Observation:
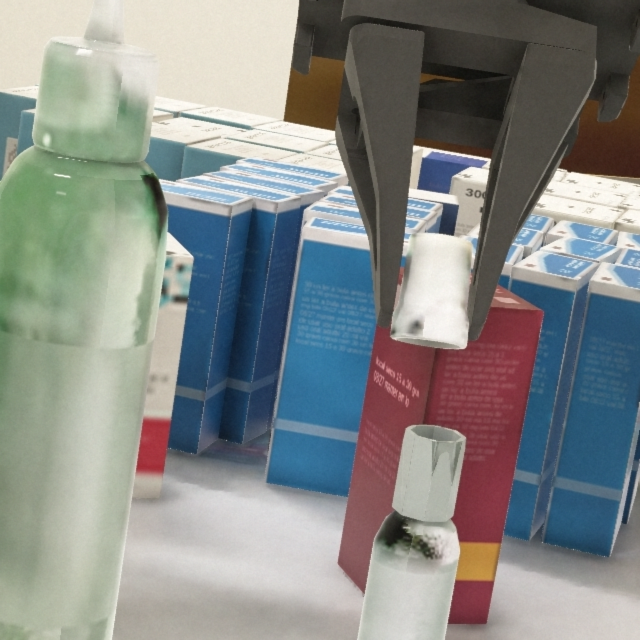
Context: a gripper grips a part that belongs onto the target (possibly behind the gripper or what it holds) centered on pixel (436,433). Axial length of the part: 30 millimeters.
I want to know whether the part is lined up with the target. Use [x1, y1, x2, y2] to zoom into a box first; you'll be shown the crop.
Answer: [250, 160, 540, 450]
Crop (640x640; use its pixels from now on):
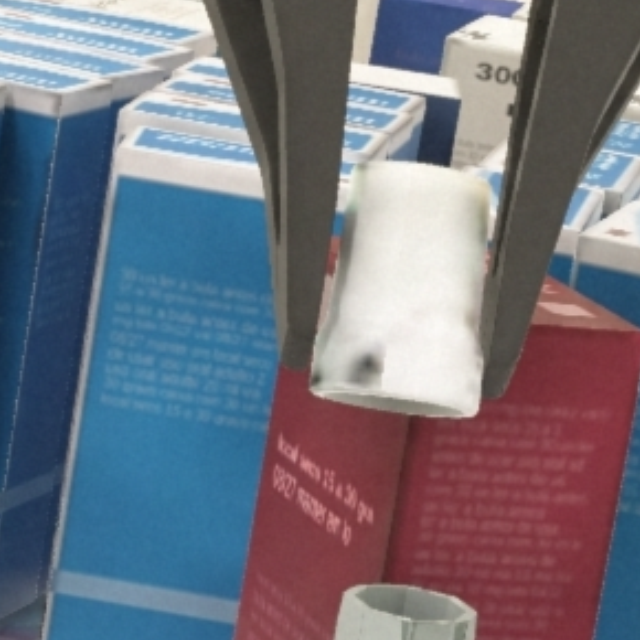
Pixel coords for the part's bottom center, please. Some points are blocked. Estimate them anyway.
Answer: (392, 404)
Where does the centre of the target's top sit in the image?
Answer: (411, 603)
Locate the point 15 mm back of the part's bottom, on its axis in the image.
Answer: (408, 287)
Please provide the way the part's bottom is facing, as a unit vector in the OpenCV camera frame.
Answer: [-0.14, 0.99, -0.10]
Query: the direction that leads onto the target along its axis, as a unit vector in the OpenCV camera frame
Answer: [-0.15, 0.96, 0.22]
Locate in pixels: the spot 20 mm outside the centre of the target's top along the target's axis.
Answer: (437, 452)
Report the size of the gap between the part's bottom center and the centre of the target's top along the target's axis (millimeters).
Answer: 25
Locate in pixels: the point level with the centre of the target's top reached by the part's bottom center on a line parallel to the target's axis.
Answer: (360, 595)
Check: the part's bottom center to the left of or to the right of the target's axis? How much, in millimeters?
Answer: 7 mm left
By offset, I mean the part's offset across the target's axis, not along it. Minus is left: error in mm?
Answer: -7 mm
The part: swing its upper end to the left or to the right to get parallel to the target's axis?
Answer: Right
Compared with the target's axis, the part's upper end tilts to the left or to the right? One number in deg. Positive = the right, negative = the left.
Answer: -2.3
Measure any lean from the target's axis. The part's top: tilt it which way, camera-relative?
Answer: Toward the camera.
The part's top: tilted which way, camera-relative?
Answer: Away from the camera.
